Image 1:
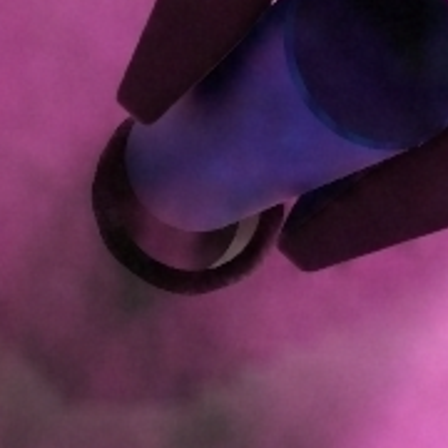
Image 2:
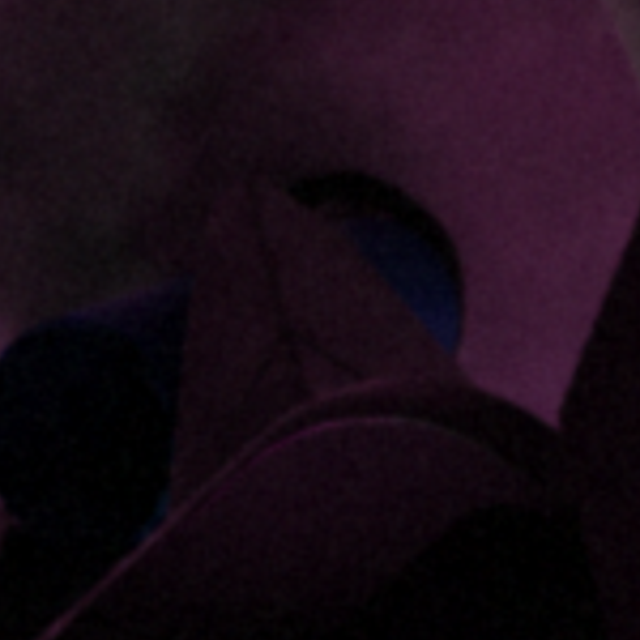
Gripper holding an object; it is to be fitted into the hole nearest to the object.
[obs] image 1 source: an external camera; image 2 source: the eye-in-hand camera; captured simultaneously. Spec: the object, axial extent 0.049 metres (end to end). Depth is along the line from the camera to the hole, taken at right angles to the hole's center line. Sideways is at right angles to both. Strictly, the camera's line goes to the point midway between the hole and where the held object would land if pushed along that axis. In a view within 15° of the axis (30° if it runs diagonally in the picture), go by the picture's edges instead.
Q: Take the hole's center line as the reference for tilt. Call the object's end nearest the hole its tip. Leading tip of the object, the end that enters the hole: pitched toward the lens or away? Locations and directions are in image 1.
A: Away

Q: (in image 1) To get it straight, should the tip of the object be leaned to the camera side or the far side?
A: Lean it 1.7° to the camera side.
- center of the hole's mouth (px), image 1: (192, 195)
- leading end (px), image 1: (195, 161)
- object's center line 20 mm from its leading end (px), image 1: (255, 125)
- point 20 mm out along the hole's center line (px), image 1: (256, 161)
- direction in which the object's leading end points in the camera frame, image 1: [-0.49, 0.19, 0.85]
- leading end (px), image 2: (379, 307)
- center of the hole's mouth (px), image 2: (351, 297)
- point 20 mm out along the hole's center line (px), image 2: (248, 347)
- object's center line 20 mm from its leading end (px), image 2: (274, 352)
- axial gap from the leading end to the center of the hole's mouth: 1.9 mm
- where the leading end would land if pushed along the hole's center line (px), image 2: (388, 303)
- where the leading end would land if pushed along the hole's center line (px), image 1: (190, 164)
